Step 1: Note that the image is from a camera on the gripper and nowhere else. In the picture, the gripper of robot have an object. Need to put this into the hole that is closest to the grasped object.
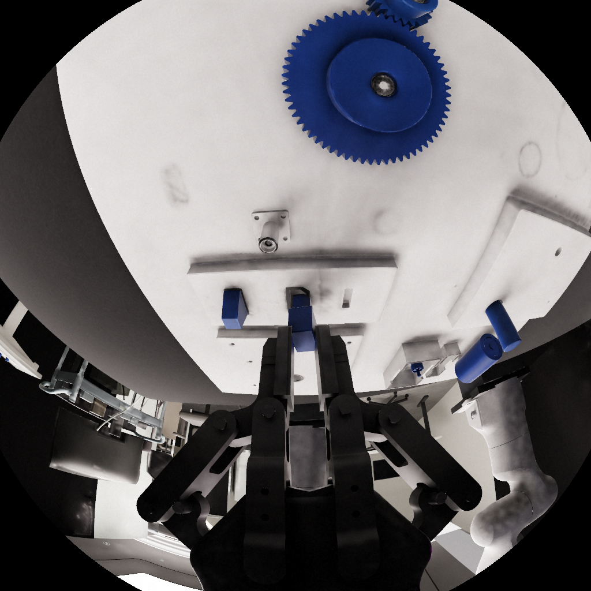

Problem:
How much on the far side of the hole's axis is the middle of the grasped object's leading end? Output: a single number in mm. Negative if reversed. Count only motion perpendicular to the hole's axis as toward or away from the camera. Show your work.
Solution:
Leading end at (303, 303), hole at (298, 300)
Gap along the axis ≈ 2.1 mm
Pushed straight in, it lands at (303, 301)
Its miss has a component of 0.6 px farther from the camera
Scale that way ≈ 1.14 px/mm
Offset = 0.6 / 1.14 = 0.5 mm
Final answer: 0.5
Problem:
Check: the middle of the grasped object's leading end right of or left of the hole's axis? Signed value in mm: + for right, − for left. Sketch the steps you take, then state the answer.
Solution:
Leading end at (303, 303), hole at (298, 300)
Gap along the axis ≈ 2.1 mm
Pushed straight in, it lands at (303, 301)
Its miss has a component of 5.7 px right
Scale that way ≈ 1.72 px/mm
Offset = 5.7 / 1.72 = 3.3 mm
Final answer: 3.3
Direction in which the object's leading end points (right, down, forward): [0.02, -0.74, 0.67]
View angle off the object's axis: 50°
